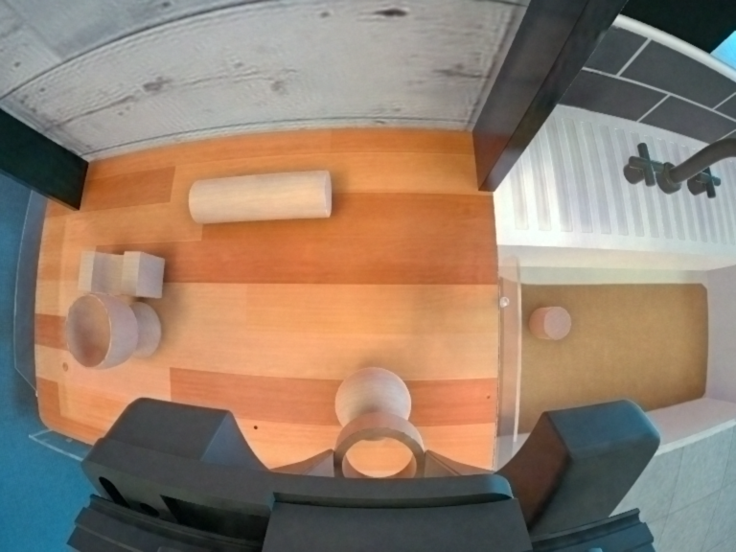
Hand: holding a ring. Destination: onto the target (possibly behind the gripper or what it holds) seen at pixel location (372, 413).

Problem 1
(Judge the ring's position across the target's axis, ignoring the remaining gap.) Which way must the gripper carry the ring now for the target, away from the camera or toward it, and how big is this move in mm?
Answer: Toward the camera, 16 mm.
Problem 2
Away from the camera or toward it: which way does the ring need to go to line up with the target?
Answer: toward
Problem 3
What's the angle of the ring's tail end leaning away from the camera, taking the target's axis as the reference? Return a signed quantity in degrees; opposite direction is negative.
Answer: 10
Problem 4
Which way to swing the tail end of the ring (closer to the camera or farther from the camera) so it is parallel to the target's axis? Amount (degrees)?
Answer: 10° closer
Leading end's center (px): (379, 450)
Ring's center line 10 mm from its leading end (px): (379, 461)
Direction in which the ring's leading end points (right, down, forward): [0.03, -0.05, 1.00]
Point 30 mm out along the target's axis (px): (370, 433)
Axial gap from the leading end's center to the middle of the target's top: 8 mm
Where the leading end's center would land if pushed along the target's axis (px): (379, 444)
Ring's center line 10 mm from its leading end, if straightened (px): (379, 458)
